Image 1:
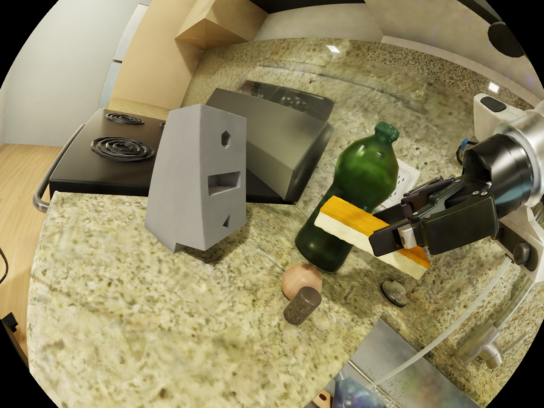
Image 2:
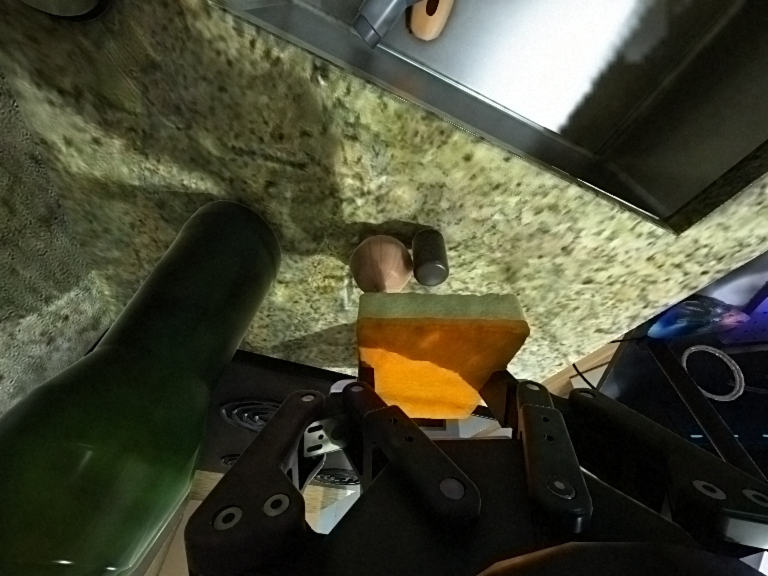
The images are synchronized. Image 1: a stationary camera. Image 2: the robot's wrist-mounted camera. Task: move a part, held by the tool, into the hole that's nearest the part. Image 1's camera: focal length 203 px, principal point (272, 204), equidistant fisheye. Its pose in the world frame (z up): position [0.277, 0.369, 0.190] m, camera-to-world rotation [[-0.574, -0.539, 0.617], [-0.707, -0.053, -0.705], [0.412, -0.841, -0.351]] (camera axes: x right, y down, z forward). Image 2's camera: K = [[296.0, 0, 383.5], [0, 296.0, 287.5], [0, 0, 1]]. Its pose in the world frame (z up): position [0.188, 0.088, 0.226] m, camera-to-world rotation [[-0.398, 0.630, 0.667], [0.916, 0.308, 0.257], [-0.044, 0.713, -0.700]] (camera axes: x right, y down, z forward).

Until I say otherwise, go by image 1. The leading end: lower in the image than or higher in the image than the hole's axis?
lower
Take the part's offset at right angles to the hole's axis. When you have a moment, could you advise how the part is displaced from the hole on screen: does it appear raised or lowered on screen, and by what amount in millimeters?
Lowered, 17.8 mm
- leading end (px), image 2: (416, 404)
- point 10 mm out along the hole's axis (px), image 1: (233, 182)
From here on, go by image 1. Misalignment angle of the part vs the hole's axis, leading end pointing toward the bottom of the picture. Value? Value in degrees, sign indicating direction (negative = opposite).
-21
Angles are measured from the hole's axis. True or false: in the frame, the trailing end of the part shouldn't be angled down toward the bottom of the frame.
True
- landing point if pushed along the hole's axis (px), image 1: (224, 196)
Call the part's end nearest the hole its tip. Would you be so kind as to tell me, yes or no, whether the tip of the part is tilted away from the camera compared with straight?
Yes
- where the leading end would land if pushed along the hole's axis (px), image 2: (415, 401)
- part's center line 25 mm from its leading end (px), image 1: (345, 218)
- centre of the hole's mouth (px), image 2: (411, 418)
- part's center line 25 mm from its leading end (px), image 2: (419, 391)
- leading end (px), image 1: (324, 207)
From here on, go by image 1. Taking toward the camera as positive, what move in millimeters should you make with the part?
-2.2 mm
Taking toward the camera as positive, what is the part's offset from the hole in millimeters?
2.2 mm
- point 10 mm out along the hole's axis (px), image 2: (411, 419)
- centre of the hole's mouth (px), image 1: (226, 182)
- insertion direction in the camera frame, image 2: [0.10, 0.34, 0.94]
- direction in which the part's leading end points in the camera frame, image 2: [-0.01, 0.64, 0.77]
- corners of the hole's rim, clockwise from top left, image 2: (377, 406), (445, 407), (446, 430), (377, 430)
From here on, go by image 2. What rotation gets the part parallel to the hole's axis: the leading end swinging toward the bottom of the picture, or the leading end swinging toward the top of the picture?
up
